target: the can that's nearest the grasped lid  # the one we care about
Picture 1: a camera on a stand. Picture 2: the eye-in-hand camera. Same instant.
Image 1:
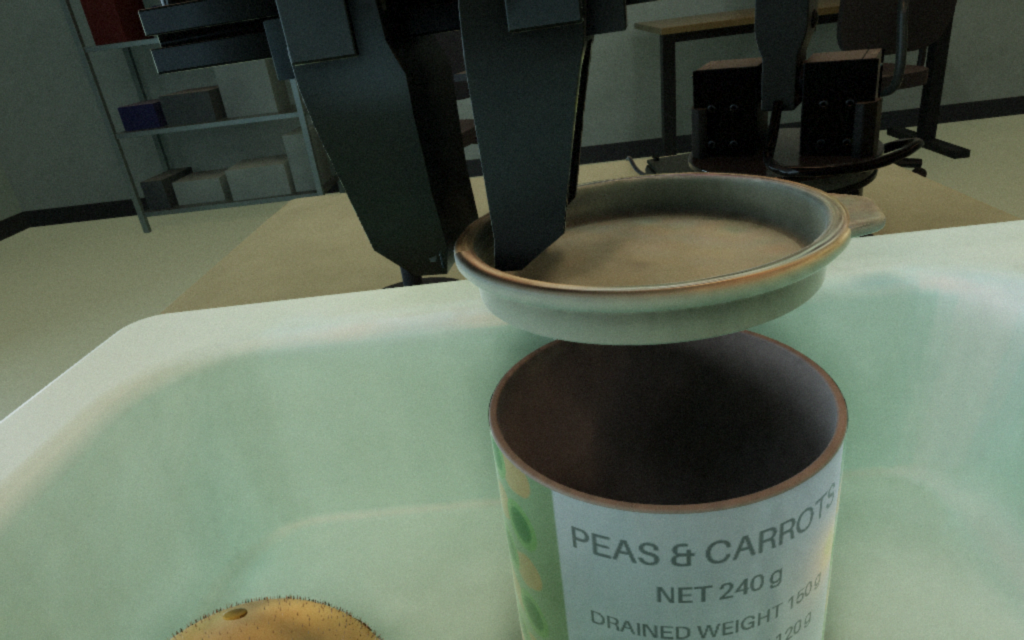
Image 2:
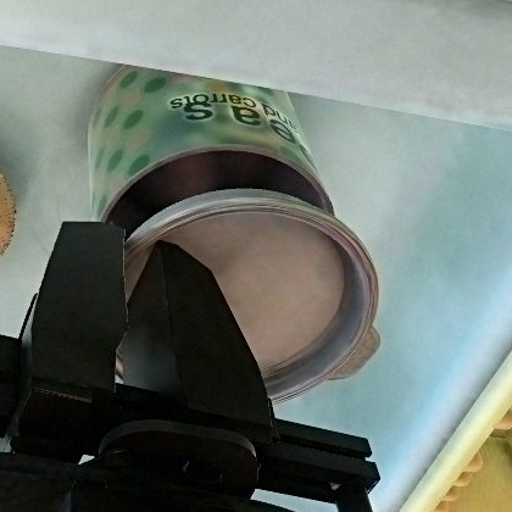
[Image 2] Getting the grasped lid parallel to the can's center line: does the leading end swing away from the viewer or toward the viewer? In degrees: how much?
toward, 1°

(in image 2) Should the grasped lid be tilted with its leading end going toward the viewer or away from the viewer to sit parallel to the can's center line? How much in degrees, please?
toward, 1°

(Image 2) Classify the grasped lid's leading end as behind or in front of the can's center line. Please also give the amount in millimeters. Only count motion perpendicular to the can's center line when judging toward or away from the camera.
in front, 5.3 mm

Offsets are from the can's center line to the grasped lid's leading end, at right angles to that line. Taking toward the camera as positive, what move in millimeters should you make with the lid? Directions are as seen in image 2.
-5.3 mm
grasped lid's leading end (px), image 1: [643, 269]
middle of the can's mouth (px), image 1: [658, 393]
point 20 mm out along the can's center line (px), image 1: [655, 293]
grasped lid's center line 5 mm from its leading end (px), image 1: [642, 243]
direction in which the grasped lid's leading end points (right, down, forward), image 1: [0.13, 0.90, 0.41]
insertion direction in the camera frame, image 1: [0.12, 0.90, 0.42]
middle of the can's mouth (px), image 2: [215, 248]
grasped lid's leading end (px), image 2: [230, 291]
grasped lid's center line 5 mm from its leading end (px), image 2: [233, 305]
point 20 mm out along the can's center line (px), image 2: [226, 301]
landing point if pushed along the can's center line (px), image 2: [217, 232]
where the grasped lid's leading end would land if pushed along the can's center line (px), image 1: [647, 379]
